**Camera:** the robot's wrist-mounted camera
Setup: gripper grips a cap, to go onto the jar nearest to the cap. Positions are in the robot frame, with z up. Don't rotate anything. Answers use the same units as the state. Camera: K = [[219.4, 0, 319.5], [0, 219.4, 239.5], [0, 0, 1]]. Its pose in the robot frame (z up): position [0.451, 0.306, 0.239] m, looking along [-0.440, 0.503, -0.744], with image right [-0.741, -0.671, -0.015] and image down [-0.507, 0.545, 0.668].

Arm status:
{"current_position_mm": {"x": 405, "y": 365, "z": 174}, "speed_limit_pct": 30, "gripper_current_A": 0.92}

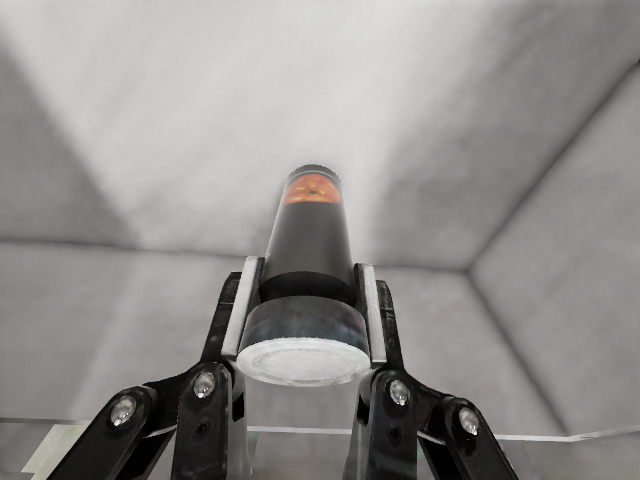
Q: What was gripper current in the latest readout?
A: 0.92 A
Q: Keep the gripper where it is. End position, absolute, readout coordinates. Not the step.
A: {"x": 405, "y": 365, "z": 174}
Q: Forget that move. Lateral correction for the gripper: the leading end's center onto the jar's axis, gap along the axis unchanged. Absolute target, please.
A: {"x": 403, "y": 368, "z": 174}
